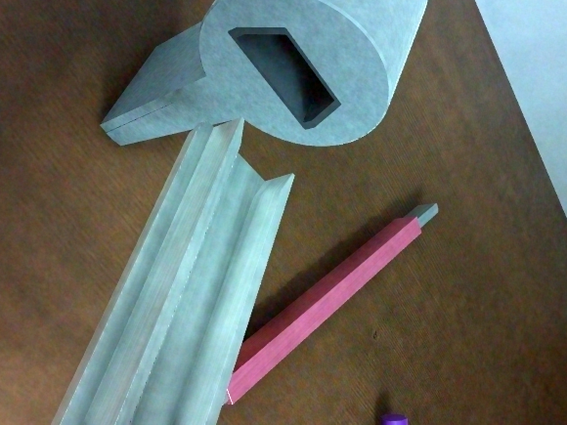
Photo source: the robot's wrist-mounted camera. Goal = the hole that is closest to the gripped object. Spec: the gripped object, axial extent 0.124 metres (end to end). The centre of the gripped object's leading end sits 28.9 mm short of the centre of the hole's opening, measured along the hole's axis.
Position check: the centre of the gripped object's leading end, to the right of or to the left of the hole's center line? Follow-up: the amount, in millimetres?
0.2 mm right
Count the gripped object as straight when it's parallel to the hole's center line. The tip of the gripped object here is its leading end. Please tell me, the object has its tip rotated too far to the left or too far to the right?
Too far to the left.
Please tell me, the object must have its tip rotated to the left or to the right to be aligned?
To the right.
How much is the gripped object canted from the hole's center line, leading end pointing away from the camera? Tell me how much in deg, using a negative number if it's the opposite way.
4
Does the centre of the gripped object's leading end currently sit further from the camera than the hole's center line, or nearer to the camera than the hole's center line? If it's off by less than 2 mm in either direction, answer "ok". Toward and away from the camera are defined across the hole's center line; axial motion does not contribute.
ok
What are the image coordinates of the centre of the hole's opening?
[290, 75]
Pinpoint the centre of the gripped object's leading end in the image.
[251, 152]
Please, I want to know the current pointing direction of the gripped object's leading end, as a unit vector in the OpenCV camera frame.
[0.25, -0.75, 0.61]
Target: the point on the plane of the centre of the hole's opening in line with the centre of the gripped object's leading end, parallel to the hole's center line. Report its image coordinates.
[290, 76]
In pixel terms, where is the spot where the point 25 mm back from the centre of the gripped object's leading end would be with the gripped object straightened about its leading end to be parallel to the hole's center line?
[210, 232]
